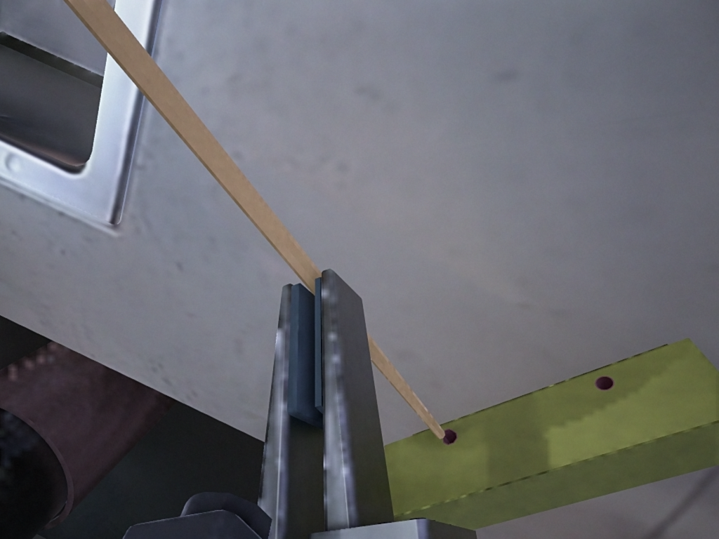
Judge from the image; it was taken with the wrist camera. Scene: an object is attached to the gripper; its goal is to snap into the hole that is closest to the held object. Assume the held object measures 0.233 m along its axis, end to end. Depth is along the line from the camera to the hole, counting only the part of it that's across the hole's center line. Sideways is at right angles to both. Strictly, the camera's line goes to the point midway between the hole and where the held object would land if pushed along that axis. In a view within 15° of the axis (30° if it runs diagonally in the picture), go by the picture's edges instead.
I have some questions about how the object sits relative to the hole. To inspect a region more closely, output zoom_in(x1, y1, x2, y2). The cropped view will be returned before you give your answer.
zoom_in(400, 380, 500, 480)
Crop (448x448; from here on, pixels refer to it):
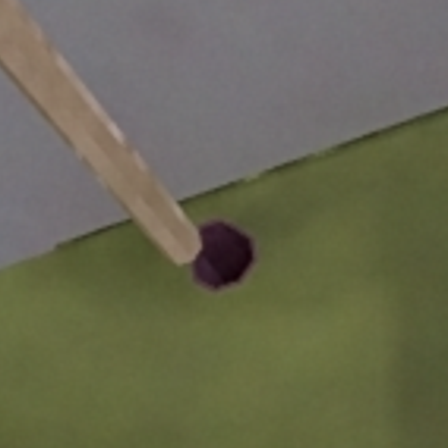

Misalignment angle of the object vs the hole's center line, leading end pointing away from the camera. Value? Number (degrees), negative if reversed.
9

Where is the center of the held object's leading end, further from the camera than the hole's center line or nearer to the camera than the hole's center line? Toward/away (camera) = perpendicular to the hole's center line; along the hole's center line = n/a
nearer
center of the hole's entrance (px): (222, 252)
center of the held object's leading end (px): (181, 240)
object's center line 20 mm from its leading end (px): (111, 155)
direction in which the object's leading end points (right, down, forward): [0.47, 0.67, 0.58]
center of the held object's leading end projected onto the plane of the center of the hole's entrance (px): (207, 272)
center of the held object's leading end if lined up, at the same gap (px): (196, 220)
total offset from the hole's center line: 2.8 mm
